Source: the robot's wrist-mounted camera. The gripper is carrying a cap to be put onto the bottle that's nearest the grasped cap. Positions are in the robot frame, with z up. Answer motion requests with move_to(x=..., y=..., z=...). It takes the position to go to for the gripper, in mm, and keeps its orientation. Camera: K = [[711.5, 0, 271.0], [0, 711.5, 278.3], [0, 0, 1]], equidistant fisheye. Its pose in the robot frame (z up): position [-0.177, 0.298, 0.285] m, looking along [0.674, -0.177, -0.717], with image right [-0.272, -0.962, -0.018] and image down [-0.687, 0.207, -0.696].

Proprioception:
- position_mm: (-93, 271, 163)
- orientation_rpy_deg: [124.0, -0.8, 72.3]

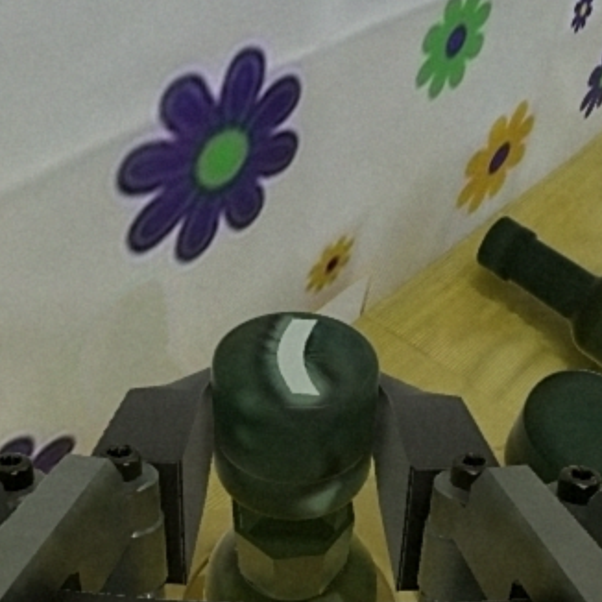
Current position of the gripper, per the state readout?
(-93, 271, 163)

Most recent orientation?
[124.0, -0.8, 72.3]

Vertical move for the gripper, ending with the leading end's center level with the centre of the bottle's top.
move_to(x=-93, y=271, z=159)
